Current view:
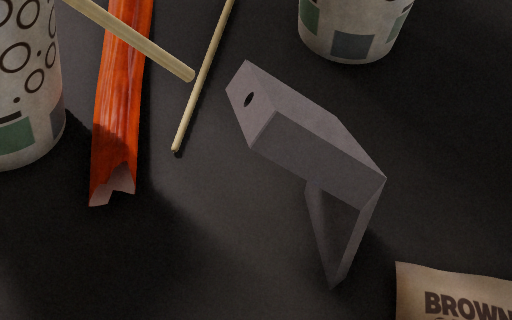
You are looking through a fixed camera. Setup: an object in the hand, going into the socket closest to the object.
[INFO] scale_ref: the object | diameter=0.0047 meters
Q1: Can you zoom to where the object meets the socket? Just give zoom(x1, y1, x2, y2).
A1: zoom(110, 0, 270, 160)
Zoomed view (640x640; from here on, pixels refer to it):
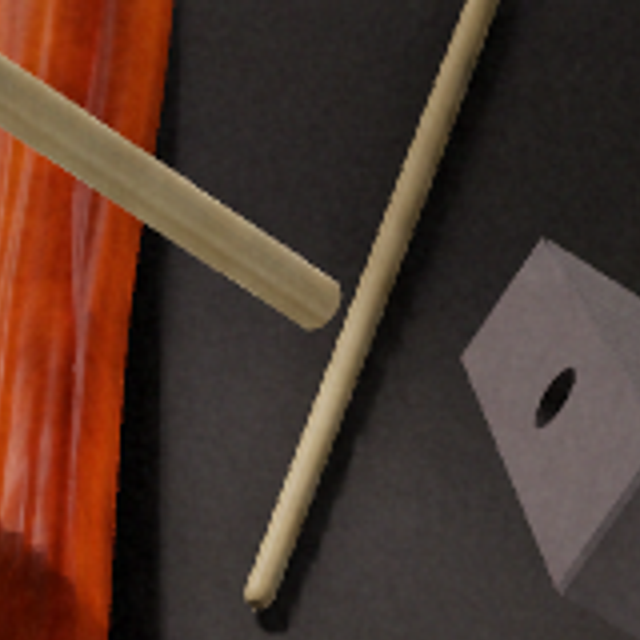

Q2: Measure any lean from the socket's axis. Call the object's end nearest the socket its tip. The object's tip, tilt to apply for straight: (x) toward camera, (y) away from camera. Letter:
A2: x

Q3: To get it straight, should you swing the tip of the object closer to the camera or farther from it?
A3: closer

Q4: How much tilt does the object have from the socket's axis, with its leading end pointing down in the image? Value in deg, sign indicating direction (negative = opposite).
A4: 3

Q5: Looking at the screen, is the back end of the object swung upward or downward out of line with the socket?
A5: upward

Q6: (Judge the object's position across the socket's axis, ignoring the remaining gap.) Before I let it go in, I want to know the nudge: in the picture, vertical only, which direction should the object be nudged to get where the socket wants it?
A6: Up

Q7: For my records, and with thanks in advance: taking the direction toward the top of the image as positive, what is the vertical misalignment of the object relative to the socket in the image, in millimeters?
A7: -3.5 mm

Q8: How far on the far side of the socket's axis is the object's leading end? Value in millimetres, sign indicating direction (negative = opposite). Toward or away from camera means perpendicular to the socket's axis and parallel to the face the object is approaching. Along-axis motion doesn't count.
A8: 0.2
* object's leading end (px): [326, 309]
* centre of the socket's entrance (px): [554, 398]
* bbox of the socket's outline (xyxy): [534, 367, 575, 429]
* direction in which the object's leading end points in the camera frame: [0.72, 0.44, 0.54]
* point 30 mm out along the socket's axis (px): [262, 221]
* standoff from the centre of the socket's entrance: 21.5 mm
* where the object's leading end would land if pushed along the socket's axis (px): [533, 432]
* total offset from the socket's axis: 3.5 mm
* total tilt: 10°
